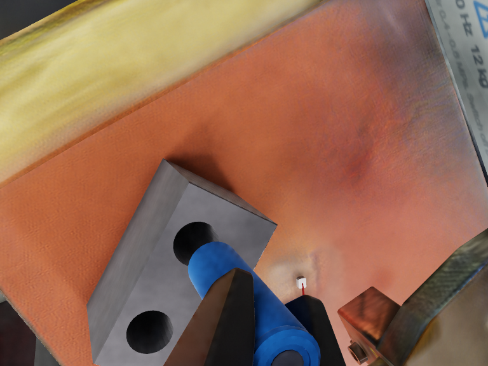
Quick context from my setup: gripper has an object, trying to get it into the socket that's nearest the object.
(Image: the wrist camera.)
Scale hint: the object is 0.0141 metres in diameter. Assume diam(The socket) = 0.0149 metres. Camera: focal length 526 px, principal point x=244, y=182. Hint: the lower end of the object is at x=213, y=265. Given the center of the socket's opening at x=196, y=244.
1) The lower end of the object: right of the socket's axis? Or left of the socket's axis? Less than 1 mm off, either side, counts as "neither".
left
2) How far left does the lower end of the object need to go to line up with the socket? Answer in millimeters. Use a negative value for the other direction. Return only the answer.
-2
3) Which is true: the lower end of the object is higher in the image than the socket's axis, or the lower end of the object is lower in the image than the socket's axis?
higher
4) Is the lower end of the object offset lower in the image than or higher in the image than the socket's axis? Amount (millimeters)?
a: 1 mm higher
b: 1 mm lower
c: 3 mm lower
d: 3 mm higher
d
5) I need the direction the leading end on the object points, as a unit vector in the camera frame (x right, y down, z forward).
[-0.33, -0.23, 0.92]
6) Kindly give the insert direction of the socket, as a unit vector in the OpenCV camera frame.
[-0.32, -0.21, 0.92]
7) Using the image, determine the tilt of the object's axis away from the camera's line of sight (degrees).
27°
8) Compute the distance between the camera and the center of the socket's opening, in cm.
16.8 cm
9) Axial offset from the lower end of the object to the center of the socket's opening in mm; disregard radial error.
26 mm
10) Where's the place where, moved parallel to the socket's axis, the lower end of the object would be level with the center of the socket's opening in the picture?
x=190, y=236
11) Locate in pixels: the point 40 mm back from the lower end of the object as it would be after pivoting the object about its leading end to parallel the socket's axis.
x=267, y=336
